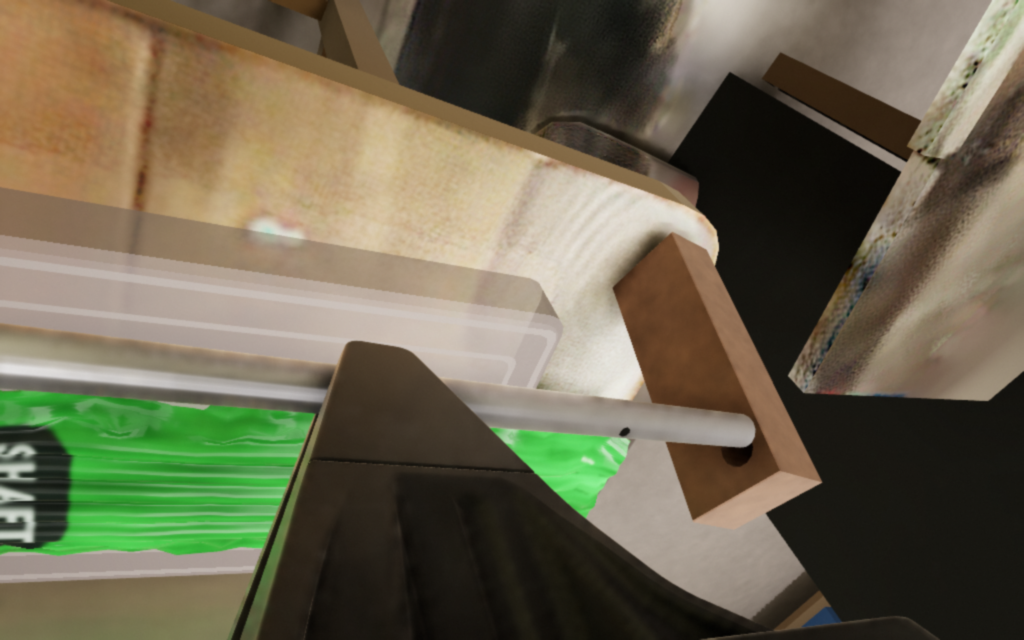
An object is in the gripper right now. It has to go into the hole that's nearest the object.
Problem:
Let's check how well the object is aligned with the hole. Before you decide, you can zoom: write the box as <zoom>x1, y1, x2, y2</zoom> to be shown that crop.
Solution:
<zoom>650, 360, 820, 530</zoom>
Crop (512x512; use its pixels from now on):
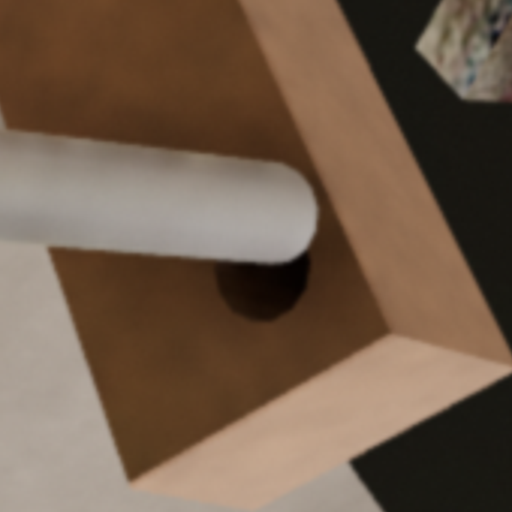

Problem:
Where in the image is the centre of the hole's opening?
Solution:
(261, 266)

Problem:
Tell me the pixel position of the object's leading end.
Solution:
(282, 214)

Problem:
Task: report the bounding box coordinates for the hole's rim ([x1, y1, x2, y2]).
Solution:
[215, 211, 309, 321]

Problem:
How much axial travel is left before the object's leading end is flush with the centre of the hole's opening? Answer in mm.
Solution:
7.2 mm

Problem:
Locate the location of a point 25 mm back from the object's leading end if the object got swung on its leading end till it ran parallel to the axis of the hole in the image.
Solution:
(67, 146)

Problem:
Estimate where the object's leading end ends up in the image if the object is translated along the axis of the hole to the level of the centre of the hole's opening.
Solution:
(338, 231)

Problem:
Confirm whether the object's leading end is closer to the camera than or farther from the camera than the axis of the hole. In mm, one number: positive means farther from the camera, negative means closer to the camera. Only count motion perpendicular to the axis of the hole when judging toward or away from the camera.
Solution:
-6.1

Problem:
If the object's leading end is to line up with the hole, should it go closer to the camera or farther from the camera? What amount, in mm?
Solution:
farther, 6.1 mm

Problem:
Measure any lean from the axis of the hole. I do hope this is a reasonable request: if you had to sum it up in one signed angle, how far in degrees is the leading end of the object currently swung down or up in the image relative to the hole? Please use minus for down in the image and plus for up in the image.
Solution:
+7°

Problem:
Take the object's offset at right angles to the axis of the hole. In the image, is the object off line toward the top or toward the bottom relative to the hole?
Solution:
Toward the top

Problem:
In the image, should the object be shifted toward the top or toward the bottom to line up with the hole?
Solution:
Toward the bottom
